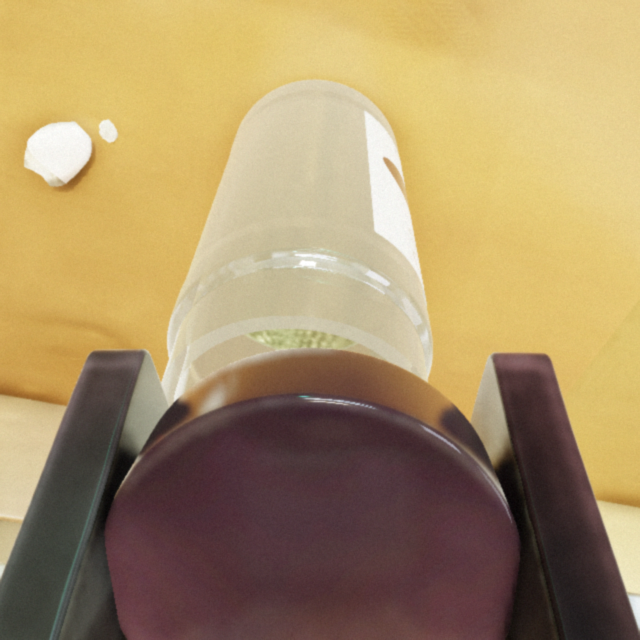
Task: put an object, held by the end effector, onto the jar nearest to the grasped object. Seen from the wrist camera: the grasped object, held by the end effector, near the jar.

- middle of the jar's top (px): (295, 420)
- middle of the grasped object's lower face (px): (314, 512)
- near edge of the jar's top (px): (299, 314)
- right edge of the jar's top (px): (431, 428)
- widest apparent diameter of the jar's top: 275 px
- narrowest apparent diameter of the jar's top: 182 px
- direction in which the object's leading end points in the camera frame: [0.04, -0.33, 0.94]
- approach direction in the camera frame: [0.03, -0.64, 0.77]
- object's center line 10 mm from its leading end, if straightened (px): (311, 594)
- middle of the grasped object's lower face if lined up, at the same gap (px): (287, 510)
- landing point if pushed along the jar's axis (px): (318, 422)
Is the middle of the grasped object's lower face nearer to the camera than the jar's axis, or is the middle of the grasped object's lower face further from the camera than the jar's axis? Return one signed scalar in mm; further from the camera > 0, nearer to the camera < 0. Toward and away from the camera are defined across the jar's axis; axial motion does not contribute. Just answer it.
0.2
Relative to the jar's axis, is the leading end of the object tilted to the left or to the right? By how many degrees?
right, 2°
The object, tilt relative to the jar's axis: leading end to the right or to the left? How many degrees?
right, 2°
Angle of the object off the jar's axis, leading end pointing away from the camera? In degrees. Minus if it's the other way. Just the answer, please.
20
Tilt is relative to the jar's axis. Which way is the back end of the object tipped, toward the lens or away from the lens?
Toward the lens
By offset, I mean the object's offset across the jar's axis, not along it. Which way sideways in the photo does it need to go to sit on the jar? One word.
left
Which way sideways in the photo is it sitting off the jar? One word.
right
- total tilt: 20°
